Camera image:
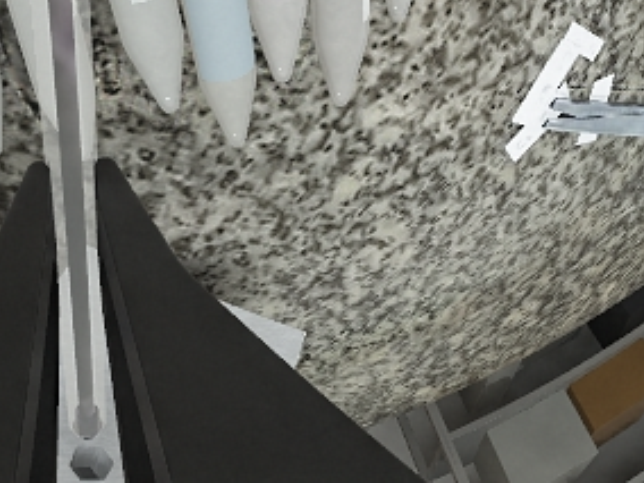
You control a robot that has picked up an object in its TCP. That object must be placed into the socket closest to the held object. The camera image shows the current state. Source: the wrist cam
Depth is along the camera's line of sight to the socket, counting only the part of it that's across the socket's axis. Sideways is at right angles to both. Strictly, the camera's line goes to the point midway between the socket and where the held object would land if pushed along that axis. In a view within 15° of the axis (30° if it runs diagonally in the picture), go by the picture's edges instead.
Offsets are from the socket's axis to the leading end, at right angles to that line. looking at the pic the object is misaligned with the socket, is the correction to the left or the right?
to the right
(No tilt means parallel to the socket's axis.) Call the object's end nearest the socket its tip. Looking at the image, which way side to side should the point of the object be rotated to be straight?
Left
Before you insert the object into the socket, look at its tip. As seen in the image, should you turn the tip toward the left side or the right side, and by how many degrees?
The left side, 13 degrees
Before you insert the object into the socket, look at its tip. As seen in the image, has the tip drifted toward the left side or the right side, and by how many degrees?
The right side, 13 degrees
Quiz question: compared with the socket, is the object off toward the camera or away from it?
Away from it
